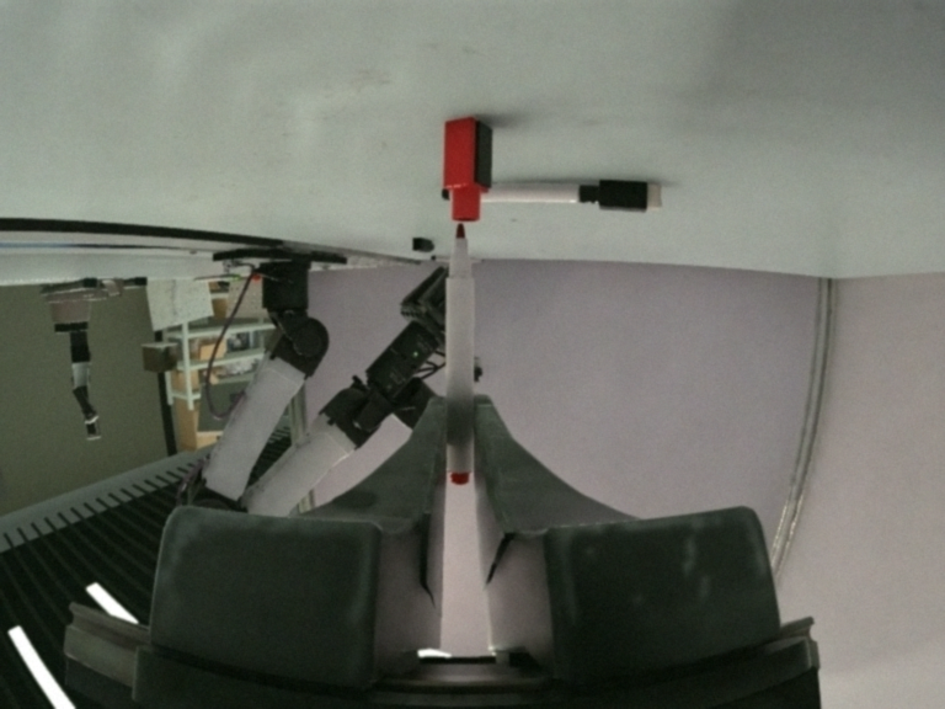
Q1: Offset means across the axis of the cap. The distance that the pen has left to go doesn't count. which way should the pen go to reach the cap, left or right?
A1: right

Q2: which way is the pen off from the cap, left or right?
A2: left

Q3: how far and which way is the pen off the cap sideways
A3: 1.7 mm left
